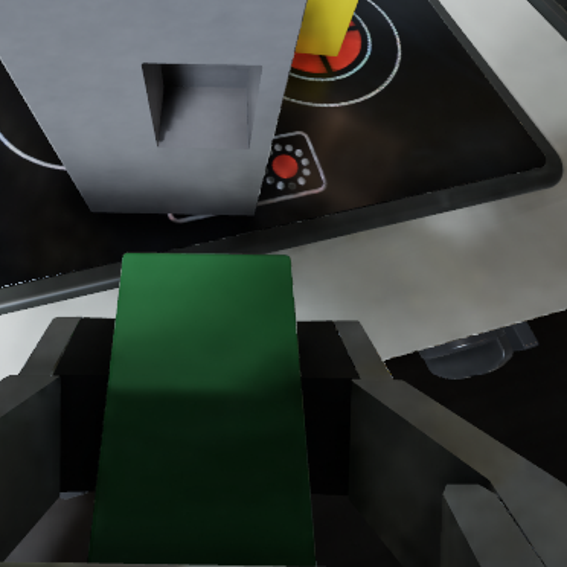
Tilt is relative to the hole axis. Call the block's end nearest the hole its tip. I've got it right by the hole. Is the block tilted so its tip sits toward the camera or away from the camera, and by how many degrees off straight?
Tip toward the camera, 4°
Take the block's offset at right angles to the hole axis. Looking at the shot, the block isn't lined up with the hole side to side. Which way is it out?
Right
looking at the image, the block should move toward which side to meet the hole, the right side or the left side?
the left side
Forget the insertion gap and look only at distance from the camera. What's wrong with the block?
Too close to the camera.
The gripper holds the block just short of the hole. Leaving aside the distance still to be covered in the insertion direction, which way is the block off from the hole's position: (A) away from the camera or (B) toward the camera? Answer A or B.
B
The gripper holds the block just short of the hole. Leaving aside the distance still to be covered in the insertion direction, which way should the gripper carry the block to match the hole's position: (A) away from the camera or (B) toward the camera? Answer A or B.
A
